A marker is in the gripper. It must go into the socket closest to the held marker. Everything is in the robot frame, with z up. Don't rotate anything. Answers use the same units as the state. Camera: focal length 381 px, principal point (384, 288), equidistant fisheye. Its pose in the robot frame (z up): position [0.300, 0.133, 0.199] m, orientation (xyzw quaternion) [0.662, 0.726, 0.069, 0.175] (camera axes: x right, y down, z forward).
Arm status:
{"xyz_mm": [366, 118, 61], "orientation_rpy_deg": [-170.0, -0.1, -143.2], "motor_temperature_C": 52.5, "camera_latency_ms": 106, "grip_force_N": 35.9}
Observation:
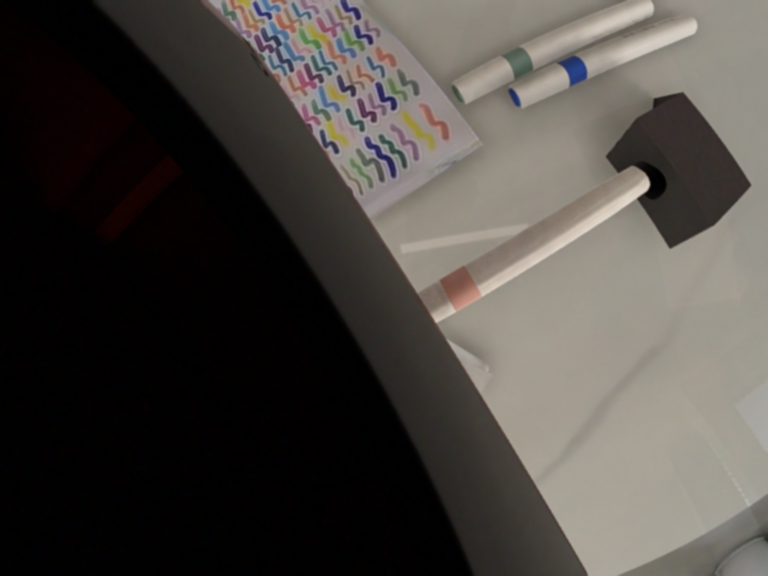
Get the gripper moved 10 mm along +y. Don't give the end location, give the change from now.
[0, 10, 0]

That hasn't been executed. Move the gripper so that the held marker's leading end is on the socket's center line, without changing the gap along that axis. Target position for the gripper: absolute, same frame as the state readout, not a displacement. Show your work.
Now at [366, 118, 61]
Move by [5, 1, -5]
x: 366 + 5 = 371
y: 118 + 1 = 119
z: 61 - 5 = 56
=> [371, 119, 56]

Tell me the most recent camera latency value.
106 ms
